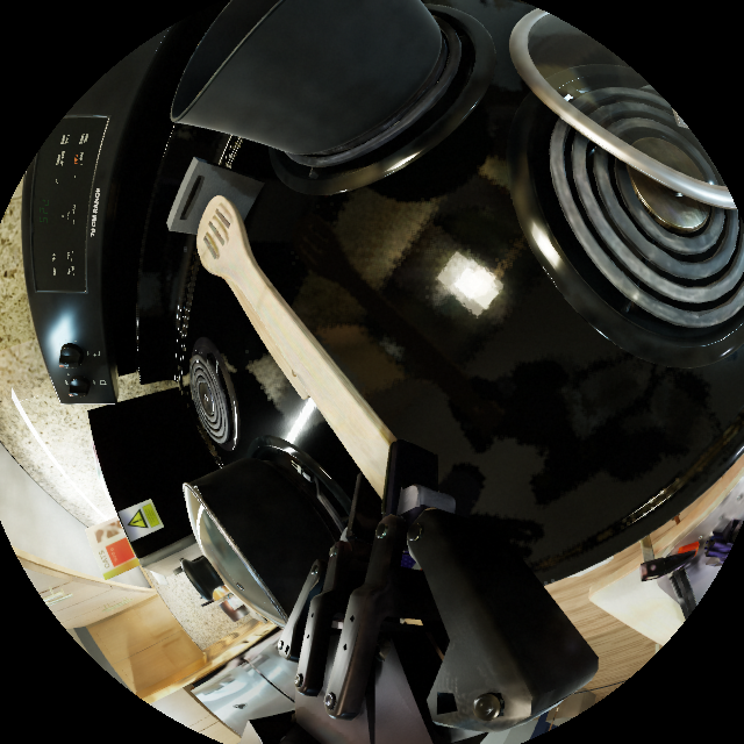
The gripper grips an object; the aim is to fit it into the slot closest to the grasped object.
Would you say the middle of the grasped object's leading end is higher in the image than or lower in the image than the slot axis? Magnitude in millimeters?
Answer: lower, 17.1 mm
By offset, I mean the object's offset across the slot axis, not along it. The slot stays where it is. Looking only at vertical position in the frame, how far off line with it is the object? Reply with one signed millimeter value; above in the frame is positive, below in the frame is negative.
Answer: -17.1 mm
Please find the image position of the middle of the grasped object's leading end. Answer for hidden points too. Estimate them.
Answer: (205, 213)
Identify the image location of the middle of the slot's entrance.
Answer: (192, 198)
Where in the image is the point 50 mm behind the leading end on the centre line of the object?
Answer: (219, 235)
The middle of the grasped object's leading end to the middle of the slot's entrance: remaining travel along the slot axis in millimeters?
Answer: Hard to tell at this size: probably 8 to 39 mm. A closer look would help.
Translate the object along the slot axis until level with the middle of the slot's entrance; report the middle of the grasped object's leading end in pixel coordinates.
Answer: (202, 209)
